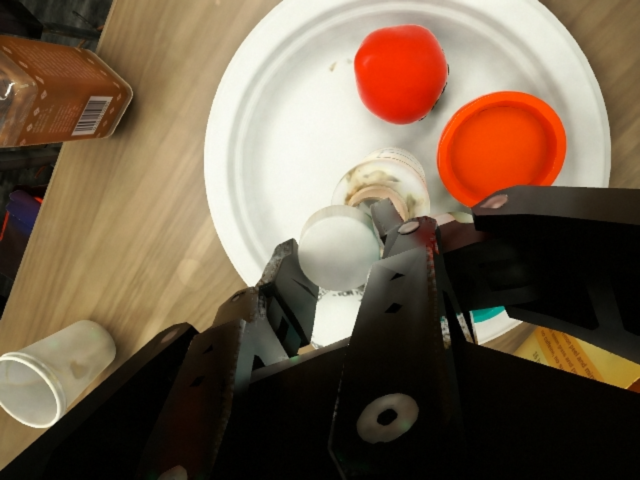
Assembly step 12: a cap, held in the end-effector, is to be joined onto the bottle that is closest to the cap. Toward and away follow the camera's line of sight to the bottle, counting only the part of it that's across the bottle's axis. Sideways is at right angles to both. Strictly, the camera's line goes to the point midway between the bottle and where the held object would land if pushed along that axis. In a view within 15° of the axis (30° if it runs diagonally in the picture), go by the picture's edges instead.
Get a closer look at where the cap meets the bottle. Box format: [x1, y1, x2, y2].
[250, 150, 440, 340]
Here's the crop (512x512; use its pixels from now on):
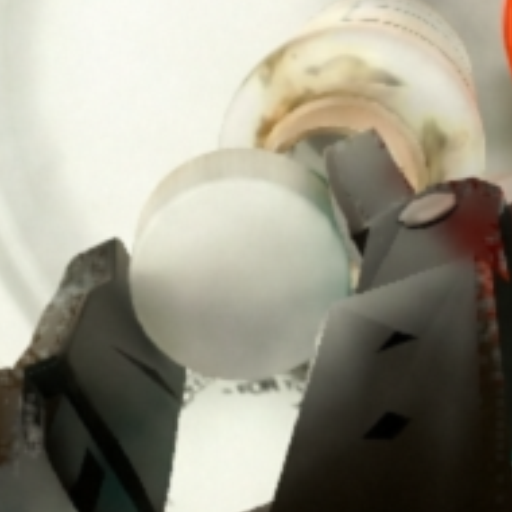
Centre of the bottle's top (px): [332, 200]
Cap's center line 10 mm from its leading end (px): [239, 280]
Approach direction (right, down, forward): [0.24, -0.31, 0.92]
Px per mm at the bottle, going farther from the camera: 6.9
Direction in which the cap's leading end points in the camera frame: [0.07, -0.37, 0.93]
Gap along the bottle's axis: 17.5 mm
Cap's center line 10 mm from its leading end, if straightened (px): [224, 276]
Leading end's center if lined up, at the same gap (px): [316, 239]
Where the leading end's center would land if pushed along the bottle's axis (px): [264, 210]
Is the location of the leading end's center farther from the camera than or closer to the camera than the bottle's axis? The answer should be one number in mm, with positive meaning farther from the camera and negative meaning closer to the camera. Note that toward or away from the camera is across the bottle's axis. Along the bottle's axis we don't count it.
5.8
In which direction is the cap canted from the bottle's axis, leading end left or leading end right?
Left
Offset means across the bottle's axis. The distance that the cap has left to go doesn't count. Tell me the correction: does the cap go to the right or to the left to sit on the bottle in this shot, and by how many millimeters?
To the right, 7.9 millimeters
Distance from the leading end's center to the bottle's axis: 9.8 mm
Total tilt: 10°
